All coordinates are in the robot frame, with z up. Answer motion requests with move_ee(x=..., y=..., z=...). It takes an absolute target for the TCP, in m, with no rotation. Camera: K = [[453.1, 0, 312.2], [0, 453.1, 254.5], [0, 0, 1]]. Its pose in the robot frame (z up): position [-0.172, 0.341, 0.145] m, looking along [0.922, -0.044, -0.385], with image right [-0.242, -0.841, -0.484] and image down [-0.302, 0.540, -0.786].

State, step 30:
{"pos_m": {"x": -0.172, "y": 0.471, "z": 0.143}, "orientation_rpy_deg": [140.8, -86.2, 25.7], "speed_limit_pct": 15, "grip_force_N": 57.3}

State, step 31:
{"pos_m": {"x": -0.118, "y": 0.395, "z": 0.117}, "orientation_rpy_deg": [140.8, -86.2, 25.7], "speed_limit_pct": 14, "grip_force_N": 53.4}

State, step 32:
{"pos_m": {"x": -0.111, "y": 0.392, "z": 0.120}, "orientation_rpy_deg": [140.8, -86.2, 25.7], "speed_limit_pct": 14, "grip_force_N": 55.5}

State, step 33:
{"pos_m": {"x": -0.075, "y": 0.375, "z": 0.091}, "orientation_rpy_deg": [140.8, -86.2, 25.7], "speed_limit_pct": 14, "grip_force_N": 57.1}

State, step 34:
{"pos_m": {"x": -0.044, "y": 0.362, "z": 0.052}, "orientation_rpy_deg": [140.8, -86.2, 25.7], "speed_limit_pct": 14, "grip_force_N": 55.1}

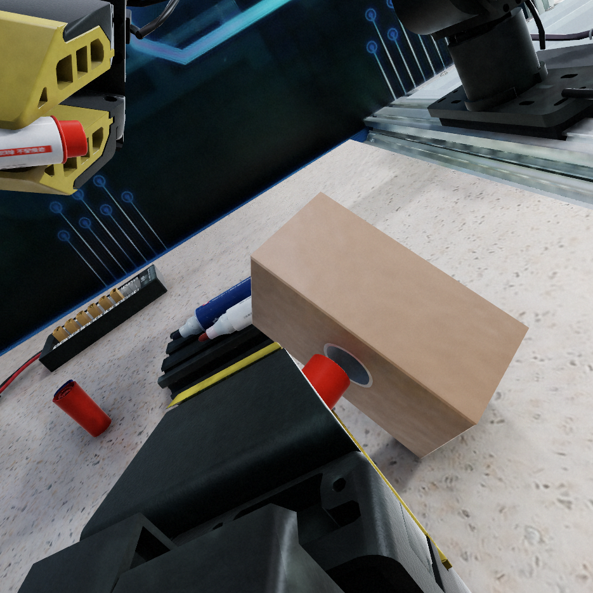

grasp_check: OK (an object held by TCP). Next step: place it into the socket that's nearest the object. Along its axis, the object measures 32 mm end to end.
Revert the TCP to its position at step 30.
move_ee(x=-0.172, y=0.471, z=0.143)

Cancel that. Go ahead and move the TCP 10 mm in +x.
move_ee(x=-0.034, y=0.362, z=0.052)
